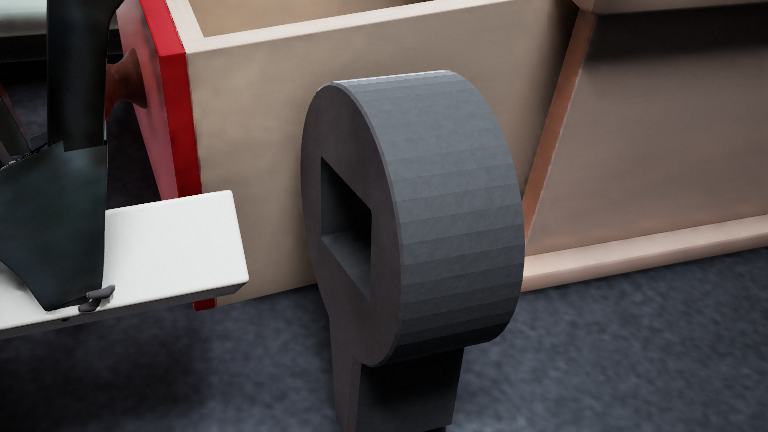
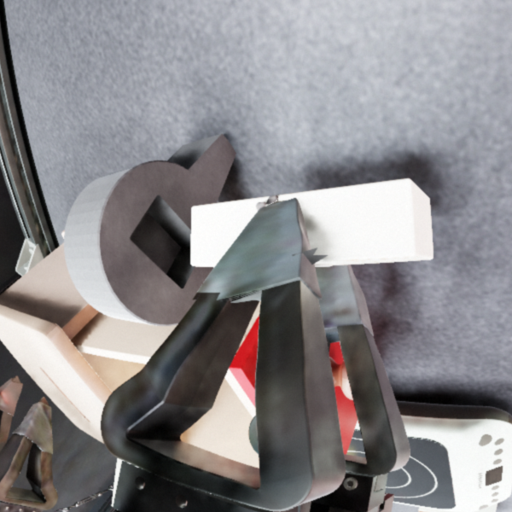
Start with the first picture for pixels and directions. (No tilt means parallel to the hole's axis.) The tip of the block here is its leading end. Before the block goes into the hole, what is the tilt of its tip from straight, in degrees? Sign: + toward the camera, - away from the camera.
+5°

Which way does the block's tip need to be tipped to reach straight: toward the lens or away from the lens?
Away from the lens, by 5°.
